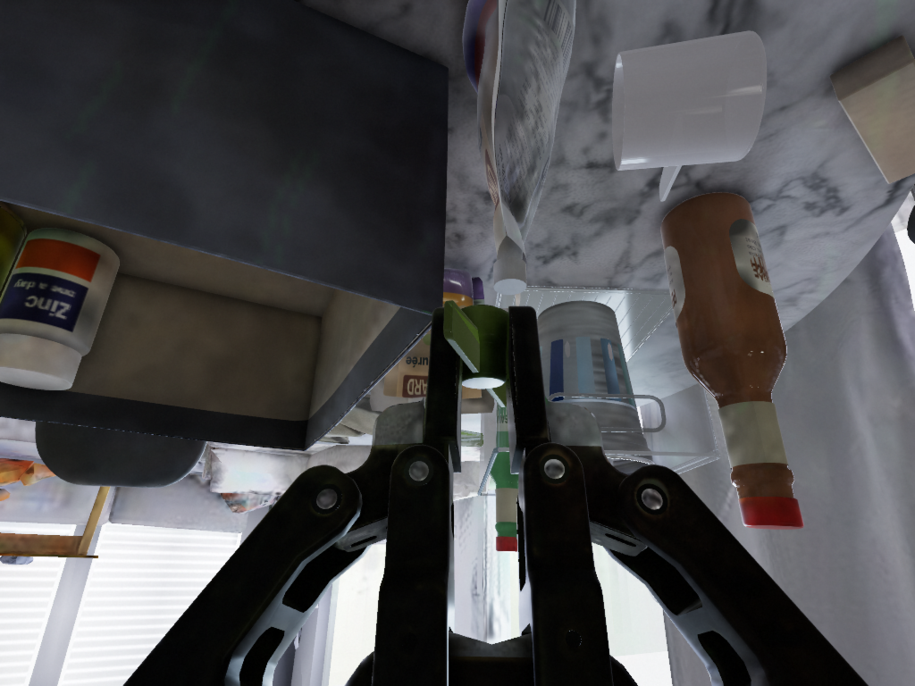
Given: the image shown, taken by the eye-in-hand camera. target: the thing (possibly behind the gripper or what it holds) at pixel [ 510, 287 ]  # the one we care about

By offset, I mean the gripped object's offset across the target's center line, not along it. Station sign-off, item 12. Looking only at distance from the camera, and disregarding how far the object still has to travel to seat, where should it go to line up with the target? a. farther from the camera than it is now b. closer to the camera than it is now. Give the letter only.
a
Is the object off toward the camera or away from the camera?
toward the camera
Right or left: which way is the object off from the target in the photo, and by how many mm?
Left, 8.6 mm
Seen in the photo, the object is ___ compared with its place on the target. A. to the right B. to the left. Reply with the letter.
B
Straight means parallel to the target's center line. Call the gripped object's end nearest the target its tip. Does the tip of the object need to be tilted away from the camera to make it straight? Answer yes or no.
yes
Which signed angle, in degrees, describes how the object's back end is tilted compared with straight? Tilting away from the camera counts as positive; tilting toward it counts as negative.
+2°
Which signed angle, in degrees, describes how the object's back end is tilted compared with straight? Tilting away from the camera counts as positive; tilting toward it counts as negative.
+2°
